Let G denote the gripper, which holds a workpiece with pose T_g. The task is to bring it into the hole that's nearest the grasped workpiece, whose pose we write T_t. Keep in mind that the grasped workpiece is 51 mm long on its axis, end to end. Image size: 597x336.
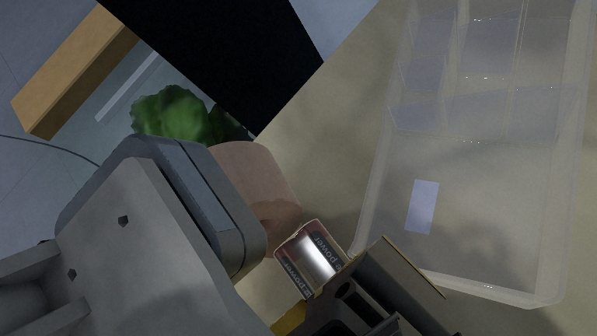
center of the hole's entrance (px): [246, 240]
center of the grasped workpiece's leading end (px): [293, 234]
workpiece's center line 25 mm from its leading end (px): [325, 276]
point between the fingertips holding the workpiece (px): [335, 285]
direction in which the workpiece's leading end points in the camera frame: [-0.60, -0.75, 0.29]
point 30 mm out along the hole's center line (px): [273, 298]
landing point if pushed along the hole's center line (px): [289, 226]
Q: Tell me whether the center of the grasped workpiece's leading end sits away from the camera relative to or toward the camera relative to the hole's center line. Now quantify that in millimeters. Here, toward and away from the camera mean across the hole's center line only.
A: away, 9.4 mm
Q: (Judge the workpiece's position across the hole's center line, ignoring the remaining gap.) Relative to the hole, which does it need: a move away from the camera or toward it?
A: toward
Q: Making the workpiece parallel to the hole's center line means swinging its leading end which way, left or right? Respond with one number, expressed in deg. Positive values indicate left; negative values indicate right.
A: -9.3
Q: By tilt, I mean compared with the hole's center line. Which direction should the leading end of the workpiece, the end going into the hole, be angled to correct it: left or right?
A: right
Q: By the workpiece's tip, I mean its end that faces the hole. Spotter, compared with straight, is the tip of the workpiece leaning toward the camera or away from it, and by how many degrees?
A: Toward the camera, 11.4°
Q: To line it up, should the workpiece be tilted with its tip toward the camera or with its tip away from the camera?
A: Tilt it 11.4° with its tip away from the camera.
